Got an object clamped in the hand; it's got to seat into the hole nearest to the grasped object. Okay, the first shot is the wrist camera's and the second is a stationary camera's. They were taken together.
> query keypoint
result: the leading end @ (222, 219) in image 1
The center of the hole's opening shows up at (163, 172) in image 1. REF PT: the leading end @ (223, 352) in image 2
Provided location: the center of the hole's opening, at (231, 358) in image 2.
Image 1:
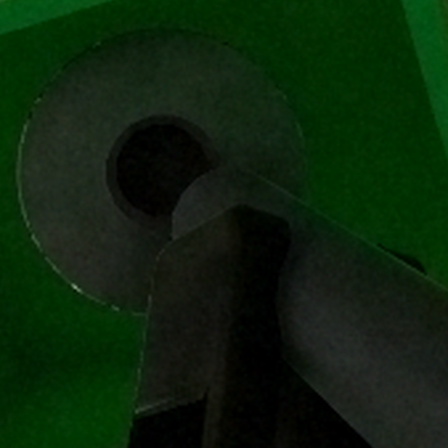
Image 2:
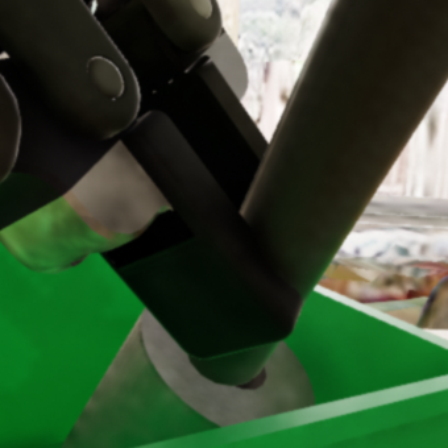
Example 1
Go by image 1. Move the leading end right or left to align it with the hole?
Left
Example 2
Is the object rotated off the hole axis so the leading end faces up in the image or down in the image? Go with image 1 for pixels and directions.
Up
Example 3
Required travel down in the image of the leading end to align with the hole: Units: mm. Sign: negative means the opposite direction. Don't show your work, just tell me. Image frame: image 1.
-7
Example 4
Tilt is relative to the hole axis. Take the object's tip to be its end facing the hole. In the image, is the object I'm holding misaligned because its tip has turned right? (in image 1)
No
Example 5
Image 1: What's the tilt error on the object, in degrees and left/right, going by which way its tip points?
18° left
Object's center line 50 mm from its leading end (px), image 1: (423, 375)
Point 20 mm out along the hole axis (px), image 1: (165, 173)
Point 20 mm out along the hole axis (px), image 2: (281, 288)
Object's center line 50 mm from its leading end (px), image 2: (325, 161)
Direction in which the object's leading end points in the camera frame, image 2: [-0.31, 0.65, 0.70]
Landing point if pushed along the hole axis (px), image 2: (207, 375)
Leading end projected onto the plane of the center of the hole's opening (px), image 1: (218, 216)
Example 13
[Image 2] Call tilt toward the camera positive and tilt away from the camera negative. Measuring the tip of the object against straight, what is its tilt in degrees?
-22°
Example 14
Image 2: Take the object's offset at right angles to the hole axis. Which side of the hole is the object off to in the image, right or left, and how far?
Left, 2 mm
